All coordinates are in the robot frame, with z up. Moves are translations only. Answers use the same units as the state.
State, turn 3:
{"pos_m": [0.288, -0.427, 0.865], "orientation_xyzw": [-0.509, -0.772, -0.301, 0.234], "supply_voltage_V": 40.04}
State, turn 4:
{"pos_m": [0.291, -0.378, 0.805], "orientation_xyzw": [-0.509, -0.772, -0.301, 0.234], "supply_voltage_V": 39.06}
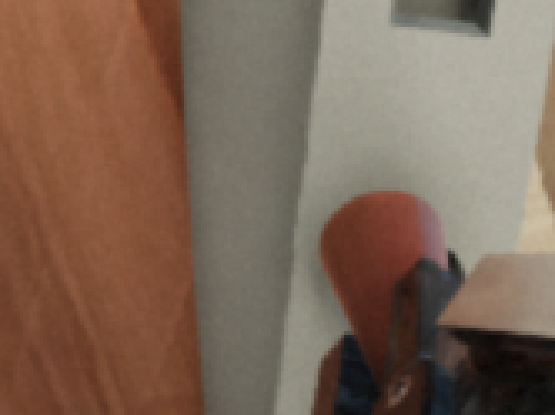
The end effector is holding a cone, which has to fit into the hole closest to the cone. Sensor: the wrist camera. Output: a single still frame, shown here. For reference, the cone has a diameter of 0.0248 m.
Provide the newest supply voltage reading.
39.06 V
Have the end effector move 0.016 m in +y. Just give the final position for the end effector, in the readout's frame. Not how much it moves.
[0.291, -0.362, 0.805]
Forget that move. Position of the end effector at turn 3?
[0.288, -0.427, 0.865]
